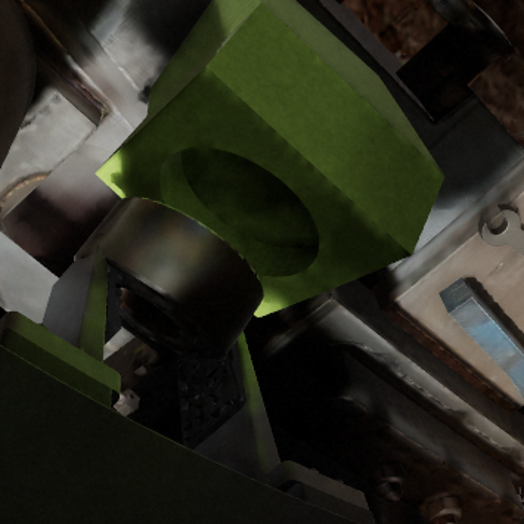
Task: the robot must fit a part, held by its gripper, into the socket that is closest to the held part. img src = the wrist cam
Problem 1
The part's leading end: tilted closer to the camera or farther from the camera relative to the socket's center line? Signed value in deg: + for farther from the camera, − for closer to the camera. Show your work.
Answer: If it were straight, the part would be seen about 60° from end-on
It's seen about 70° from end-on
Its tail end leans 70 - 60 = 10° farther from the camera, so its leading end points closer to the camera
=> -10
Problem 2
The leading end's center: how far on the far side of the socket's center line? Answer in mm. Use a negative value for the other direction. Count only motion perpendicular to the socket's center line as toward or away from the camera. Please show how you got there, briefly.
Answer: Leading end at (188, 252), socket at (236, 216)
Gap along the axis ≈ 22.2 mm
Pushed straight in, it lands at (226, 201)
Its miss has a component of 6.6 px closer to the camera
Scale that way ≈ 1.84 px/mm
Offset = 6.6 / 1.84 = 3.6 mm
=> -3.6
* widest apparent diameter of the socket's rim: 179 px
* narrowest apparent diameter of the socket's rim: 101 px
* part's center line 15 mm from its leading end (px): (159, 293)
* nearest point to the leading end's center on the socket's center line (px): (199, 267)
